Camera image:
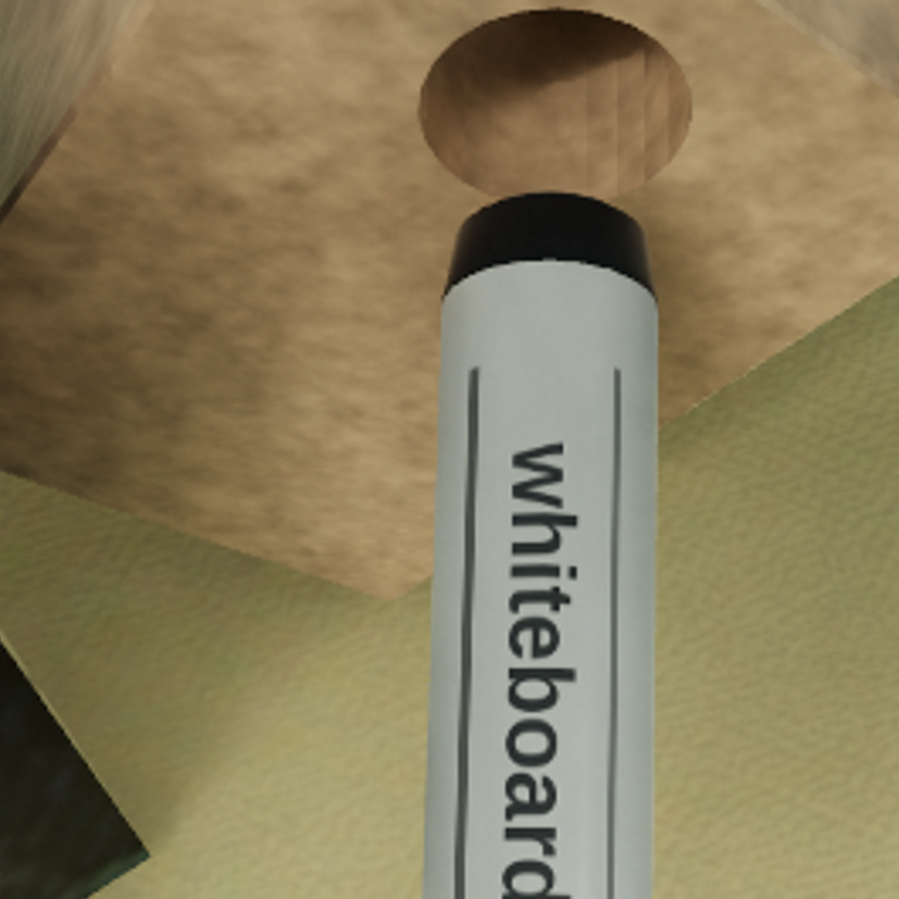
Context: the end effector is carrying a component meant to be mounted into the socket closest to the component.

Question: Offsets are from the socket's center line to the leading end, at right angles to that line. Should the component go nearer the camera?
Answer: Yes
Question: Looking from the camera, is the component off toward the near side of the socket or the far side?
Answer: Far side
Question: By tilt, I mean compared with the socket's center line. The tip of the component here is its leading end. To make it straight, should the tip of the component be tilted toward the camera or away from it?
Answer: The tip should be tilted 9° away from the camera.
